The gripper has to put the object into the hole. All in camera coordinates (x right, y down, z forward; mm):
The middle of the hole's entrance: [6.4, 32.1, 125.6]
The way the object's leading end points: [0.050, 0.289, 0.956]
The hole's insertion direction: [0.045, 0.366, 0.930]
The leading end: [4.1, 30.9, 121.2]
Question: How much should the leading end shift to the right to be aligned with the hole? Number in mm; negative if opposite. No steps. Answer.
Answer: 2

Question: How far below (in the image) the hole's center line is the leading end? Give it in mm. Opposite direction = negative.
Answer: 0

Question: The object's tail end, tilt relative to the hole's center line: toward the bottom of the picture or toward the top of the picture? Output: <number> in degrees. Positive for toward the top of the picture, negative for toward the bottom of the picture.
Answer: -5

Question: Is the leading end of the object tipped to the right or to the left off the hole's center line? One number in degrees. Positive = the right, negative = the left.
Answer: 0
